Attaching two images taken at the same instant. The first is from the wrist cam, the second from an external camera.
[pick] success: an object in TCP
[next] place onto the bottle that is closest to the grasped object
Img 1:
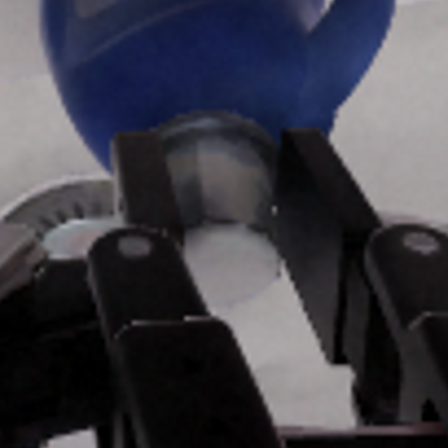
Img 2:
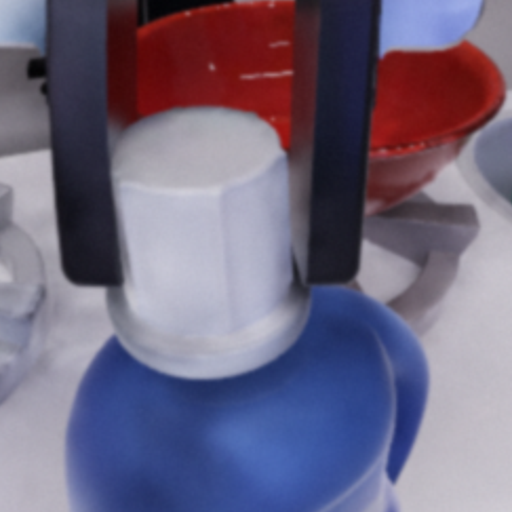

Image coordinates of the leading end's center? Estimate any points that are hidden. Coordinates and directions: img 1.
[206, 168]
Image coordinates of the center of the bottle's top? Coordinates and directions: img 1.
[214, 159]
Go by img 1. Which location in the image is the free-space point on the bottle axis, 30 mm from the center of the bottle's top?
[236, 282]
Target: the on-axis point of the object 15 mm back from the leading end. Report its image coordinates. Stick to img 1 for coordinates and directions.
[213, 227]
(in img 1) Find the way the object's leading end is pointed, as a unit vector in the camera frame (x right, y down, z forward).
[0.04, -0.58, 0.82]
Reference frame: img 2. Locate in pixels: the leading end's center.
[210, 303]
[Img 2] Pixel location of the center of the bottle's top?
[227, 334]
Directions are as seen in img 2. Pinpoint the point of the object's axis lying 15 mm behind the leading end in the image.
[199, 209]
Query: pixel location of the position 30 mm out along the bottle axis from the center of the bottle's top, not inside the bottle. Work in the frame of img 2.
[216, 133]
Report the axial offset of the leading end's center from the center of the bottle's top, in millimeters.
4.4
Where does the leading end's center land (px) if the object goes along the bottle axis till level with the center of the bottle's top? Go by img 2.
[212, 327]
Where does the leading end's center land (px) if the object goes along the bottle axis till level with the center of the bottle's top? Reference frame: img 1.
[203, 152]
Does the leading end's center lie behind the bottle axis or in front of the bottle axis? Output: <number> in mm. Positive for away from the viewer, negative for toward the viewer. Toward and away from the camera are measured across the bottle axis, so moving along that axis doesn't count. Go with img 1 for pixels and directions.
-1.9
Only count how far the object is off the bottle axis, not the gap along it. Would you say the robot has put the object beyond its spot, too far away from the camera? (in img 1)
No
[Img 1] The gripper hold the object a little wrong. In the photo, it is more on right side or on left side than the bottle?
Left side
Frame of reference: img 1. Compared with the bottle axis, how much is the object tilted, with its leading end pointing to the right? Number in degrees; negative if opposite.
1
